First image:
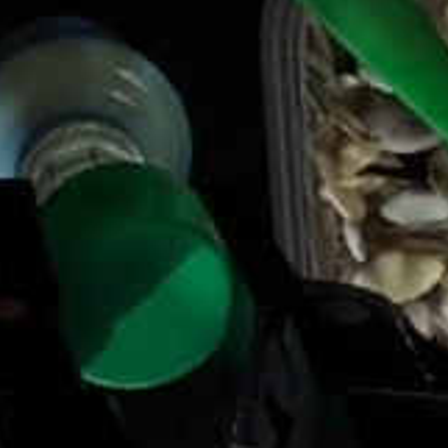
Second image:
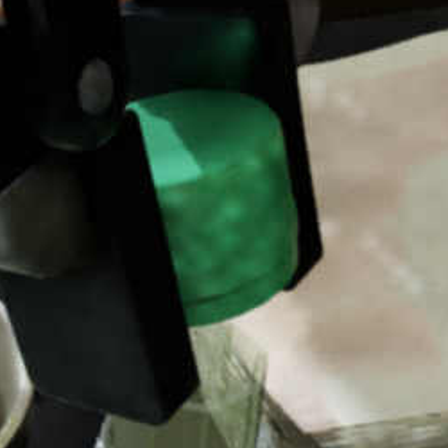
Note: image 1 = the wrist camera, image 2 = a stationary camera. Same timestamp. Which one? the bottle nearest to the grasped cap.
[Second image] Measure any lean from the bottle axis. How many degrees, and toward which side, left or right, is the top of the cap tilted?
12 degrees, left

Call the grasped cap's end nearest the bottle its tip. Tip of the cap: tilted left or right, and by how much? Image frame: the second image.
Right by 12°

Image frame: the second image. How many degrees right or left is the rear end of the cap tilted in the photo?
12° left.

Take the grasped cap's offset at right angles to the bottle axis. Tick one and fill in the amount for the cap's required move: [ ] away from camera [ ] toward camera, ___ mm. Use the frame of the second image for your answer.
Away from camera, 2.2 mm

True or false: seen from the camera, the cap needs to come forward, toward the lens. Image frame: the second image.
False

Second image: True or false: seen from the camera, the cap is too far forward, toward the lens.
True
